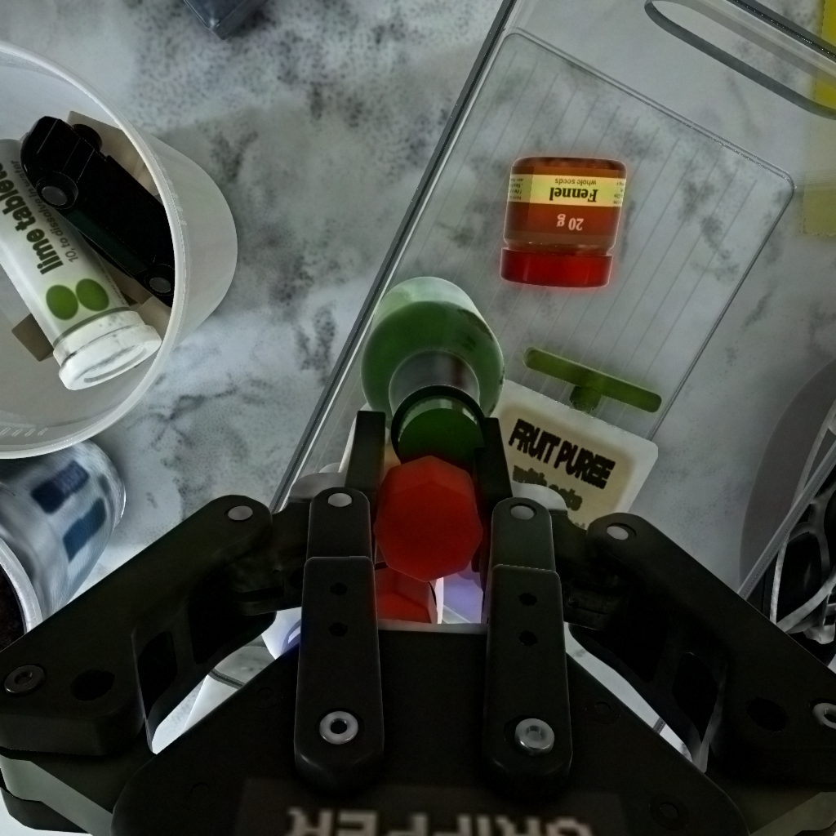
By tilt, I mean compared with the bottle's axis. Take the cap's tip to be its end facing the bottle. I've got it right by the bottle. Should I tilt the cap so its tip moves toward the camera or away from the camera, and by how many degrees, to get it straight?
Tip away from the camera, 3°
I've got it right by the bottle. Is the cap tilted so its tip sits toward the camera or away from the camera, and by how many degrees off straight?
Tip toward the camera, 3°
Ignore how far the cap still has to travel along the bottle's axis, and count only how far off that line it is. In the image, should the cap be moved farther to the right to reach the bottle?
Yes
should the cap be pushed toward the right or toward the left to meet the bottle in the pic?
toward the right
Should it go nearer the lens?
Yes
